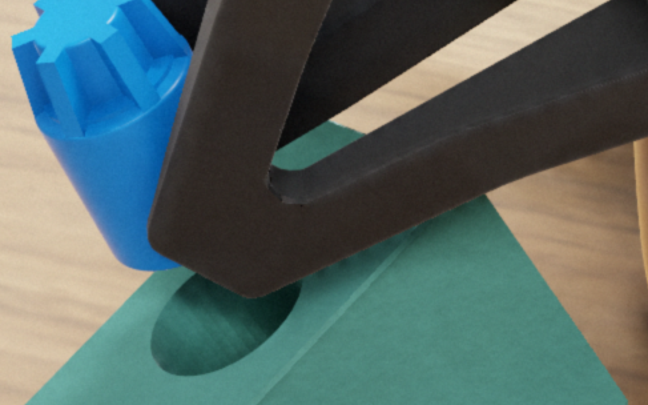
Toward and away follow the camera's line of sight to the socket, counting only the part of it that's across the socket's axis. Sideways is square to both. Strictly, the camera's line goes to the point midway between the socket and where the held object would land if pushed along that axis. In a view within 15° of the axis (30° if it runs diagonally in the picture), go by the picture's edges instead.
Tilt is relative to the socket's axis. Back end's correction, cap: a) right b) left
b

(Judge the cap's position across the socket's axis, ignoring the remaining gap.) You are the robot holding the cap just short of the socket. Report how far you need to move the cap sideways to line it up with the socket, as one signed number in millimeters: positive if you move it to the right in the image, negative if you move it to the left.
-2.6 mm
